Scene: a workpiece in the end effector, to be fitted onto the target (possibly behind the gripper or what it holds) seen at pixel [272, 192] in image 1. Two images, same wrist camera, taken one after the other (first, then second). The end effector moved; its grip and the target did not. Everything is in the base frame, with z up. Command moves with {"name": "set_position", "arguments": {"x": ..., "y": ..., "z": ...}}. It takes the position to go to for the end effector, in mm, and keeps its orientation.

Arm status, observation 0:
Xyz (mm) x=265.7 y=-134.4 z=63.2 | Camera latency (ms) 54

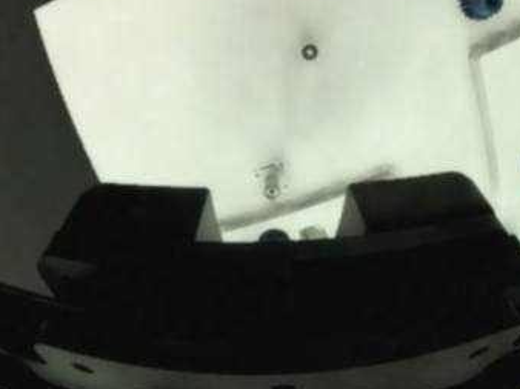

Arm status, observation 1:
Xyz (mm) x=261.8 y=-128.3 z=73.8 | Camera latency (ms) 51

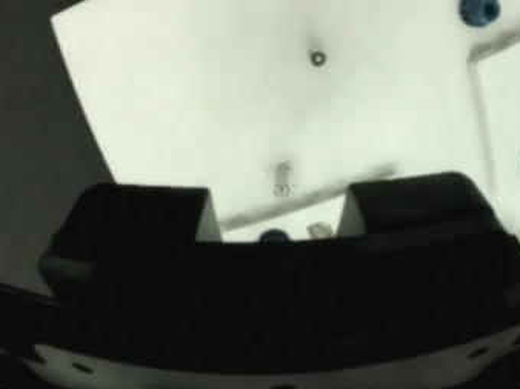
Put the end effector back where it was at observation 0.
{"name": "set_position", "arguments": {"x": 265.7, "y": -134.4, "z": 63.2}}
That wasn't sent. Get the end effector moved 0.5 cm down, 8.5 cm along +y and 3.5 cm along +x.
{"name": "set_position", "arguments": {"x": 296.8, "y": -43.3, "z": 68.8}}
